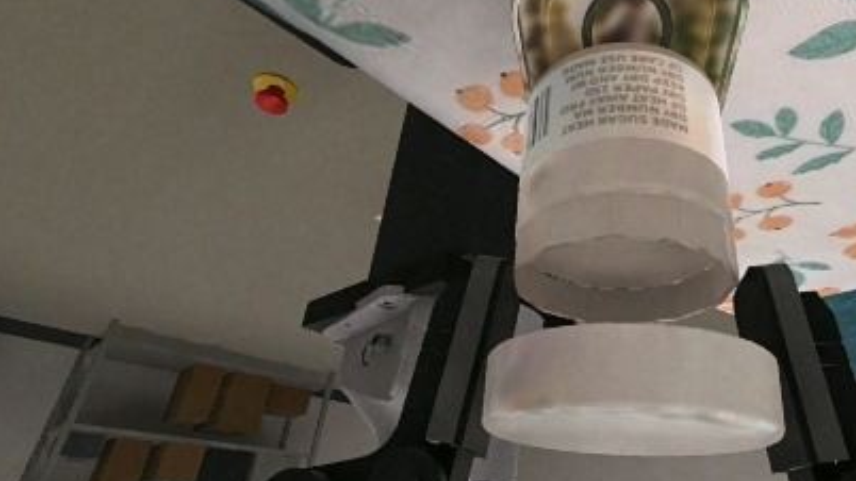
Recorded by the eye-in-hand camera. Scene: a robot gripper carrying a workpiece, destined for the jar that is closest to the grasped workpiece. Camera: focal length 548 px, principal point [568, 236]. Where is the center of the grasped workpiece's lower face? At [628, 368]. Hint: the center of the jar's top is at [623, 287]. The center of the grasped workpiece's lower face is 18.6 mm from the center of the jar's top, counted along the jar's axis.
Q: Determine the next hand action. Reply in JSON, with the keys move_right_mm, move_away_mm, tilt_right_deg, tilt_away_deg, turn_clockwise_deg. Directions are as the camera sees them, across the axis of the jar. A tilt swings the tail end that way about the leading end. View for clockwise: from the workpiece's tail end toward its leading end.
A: {"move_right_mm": -0.7, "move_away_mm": 3.4, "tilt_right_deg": 1, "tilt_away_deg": -1, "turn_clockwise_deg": 0}
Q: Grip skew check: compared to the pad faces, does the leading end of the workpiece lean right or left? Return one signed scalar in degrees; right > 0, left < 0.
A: -0.2
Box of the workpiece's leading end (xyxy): [487, 322, 777, 398]
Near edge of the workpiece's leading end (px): [628, 322]
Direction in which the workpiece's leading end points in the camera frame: [0.04, -0.88, 0.47]
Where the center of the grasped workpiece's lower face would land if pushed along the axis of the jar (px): [626, 281]
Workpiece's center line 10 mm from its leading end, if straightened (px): [629, 421]
